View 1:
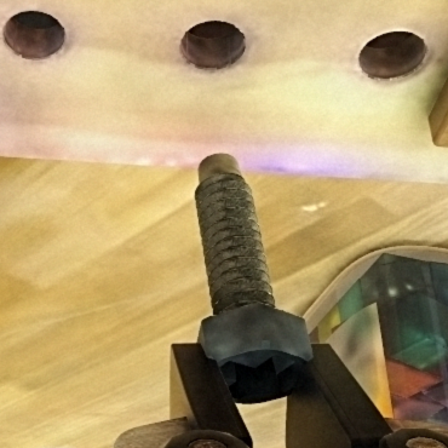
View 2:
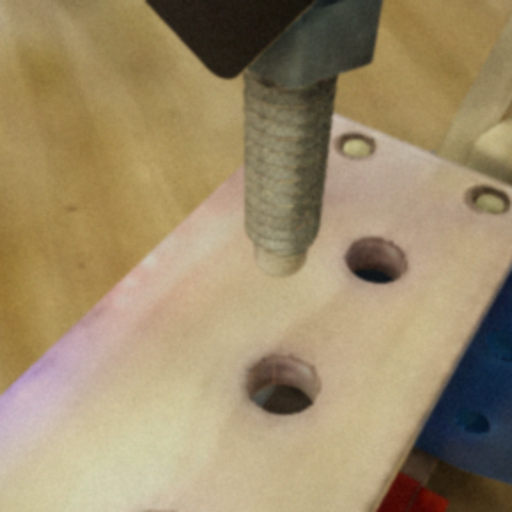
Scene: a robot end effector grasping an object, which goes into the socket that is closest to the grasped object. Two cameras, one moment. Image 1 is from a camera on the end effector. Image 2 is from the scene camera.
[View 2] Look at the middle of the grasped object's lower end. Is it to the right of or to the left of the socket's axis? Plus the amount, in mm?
Left, 2 mm

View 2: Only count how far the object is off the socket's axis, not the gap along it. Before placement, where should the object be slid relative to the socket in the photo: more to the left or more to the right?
It should be slid more to the right.

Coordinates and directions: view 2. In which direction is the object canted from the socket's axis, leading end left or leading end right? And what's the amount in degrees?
0°

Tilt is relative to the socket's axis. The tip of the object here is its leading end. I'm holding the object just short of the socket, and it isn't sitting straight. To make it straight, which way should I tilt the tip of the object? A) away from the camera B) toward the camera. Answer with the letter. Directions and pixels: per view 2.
B

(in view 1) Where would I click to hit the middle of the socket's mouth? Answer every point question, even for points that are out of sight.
(212, 45)

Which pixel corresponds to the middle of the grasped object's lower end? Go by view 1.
(217, 165)

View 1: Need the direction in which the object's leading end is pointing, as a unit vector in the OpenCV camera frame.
[0.01, -0.78, 0.63]

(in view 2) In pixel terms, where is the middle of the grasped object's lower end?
(280, 258)

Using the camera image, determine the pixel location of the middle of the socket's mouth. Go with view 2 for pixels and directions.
(283, 383)

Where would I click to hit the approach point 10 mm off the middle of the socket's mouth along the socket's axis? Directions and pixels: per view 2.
(286, 352)

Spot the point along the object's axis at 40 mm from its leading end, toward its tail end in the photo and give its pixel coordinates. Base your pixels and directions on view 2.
(292, 42)

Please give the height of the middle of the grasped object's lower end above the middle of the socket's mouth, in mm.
34 mm

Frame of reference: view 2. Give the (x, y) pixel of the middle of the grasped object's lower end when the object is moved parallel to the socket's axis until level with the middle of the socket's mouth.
(273, 380)

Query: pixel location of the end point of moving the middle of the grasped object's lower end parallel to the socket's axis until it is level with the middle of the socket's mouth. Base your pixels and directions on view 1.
(213, 52)

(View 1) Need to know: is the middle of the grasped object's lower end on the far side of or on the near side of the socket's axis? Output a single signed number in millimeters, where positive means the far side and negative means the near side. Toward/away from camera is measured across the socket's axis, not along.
2

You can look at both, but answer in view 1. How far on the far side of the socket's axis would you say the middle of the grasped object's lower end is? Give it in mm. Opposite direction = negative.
2

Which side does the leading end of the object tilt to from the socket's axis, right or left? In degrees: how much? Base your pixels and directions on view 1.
Left, 6°
